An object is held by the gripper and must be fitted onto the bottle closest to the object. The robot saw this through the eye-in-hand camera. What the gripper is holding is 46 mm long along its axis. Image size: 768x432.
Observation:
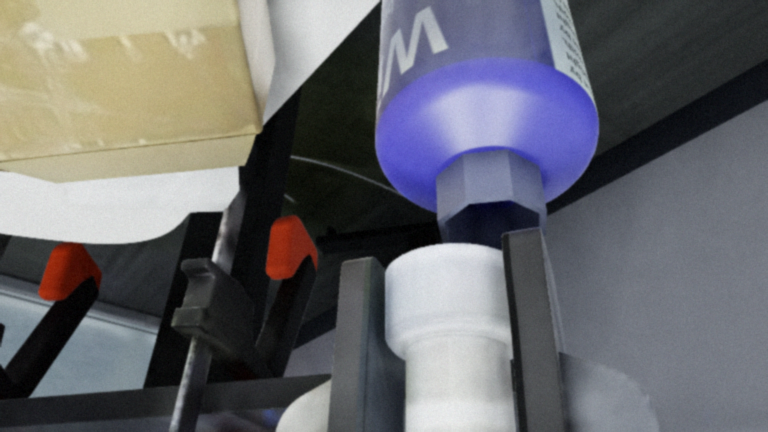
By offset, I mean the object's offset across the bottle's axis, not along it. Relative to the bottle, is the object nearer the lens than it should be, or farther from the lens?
Farther
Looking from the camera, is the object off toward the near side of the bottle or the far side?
Far side
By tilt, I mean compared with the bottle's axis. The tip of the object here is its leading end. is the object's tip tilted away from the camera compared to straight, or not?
no
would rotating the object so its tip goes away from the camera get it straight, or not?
yes
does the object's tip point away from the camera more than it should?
no
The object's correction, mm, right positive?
8.5 mm
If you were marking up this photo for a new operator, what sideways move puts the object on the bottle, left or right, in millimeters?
Right, 8.5 mm
